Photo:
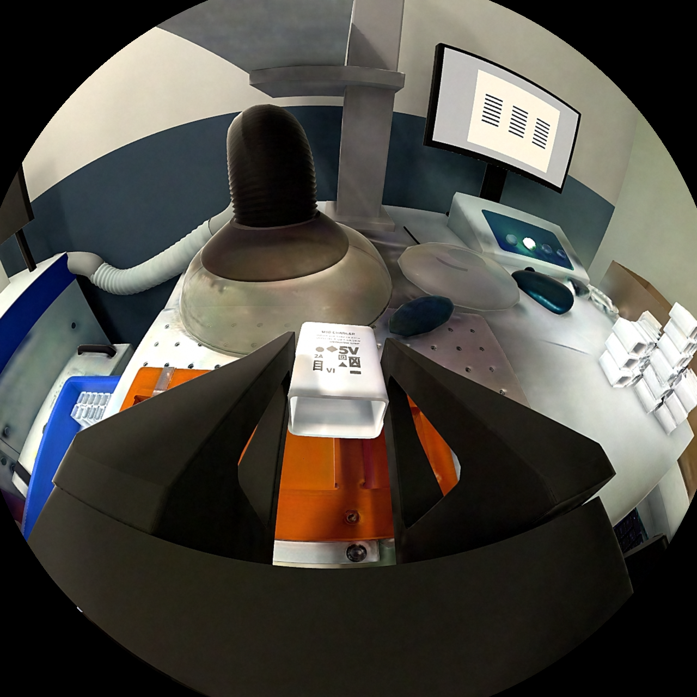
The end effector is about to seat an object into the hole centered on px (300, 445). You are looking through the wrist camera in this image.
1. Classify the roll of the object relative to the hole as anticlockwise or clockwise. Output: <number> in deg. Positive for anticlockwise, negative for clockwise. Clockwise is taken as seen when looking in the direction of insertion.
-1.2
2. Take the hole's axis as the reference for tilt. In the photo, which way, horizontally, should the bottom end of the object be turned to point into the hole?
Right
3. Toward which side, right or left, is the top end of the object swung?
right
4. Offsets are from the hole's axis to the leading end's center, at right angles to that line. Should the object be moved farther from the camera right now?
No
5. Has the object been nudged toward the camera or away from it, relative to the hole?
Away from it
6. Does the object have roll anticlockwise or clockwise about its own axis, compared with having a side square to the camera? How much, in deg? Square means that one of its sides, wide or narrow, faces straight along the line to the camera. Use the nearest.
4.5° anticlockwise
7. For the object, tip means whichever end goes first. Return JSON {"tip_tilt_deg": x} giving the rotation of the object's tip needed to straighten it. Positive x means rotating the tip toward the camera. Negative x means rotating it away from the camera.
{"tip_tilt_deg": -8.9}
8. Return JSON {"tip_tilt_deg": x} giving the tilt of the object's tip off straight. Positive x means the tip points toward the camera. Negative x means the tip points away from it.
{"tip_tilt_deg": 8.9}
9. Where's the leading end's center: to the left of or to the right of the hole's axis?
right
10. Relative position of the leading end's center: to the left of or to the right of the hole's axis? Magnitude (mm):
17.9 mm right
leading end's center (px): [333, 394]
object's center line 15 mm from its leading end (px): [336, 368]
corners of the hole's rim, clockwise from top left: [269, 406], [336, 408], [338, 490], [259, 487]
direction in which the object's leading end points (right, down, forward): [-0.11, 0.80, 0.59]
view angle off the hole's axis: 23.1°
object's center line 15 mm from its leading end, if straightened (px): [334, 372]
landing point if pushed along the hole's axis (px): [332, 427]
